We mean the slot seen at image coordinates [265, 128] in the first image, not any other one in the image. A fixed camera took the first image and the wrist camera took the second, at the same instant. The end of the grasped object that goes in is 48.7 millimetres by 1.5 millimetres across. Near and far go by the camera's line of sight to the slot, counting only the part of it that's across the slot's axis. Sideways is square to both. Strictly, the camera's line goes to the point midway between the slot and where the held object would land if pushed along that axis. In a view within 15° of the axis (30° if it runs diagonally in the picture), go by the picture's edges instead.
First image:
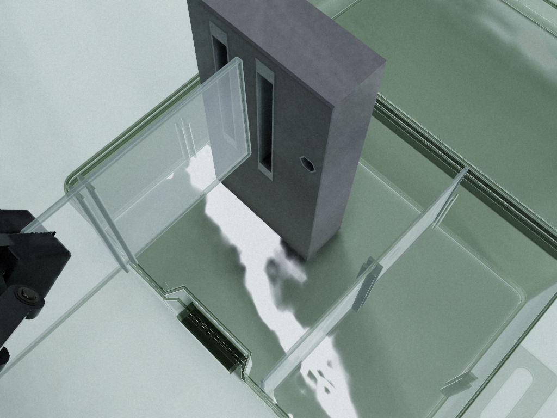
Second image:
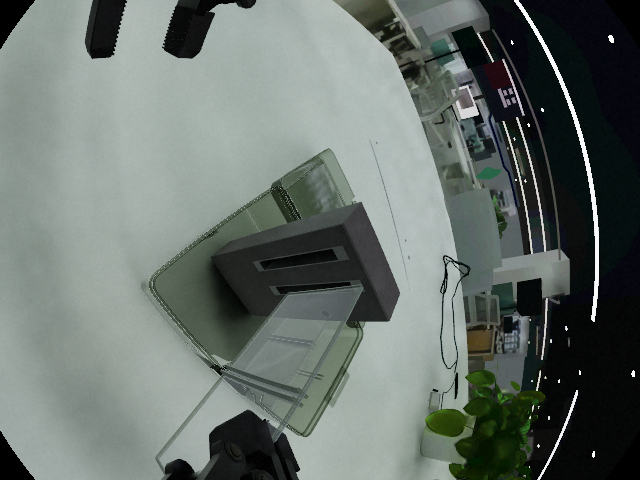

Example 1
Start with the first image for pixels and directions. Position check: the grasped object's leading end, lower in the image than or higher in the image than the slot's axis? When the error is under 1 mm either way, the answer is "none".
Higher
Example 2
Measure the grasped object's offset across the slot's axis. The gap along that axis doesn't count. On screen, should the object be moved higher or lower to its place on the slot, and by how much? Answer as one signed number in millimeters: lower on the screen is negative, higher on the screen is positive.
-8.1 mm
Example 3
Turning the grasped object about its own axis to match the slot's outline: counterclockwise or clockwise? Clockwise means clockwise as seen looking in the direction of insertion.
Clockwise
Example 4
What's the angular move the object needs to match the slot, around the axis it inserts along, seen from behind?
3 degrees clockwise
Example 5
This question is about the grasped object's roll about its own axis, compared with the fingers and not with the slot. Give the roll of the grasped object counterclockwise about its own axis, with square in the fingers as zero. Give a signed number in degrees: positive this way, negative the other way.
0
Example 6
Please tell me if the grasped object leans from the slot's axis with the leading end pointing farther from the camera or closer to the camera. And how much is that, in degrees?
1° farther
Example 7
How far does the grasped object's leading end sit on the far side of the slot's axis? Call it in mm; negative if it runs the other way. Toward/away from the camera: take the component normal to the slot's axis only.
-10.1
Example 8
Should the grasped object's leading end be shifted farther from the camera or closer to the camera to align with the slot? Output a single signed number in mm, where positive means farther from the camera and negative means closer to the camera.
10.1
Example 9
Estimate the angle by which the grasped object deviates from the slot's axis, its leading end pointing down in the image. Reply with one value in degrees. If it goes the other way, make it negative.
-1
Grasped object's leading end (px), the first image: x=245, y=110
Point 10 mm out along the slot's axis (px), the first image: x=243, y=147
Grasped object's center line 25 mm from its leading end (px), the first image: x=185, y=162
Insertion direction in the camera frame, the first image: [0.70, -0.65, 0.31]
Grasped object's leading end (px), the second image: x=321, y=290
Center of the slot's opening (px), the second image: x=310, y=289
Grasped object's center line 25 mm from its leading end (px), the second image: x=295, y=328
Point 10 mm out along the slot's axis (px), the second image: x=300, y=301
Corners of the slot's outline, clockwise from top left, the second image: x=275, y=286, x=349, y=281, x=354, y=291, x=280, y=294
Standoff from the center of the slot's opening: 5.3 mm
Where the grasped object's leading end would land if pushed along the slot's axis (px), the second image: x=326, y=283
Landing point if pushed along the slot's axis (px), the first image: x=257, y=100
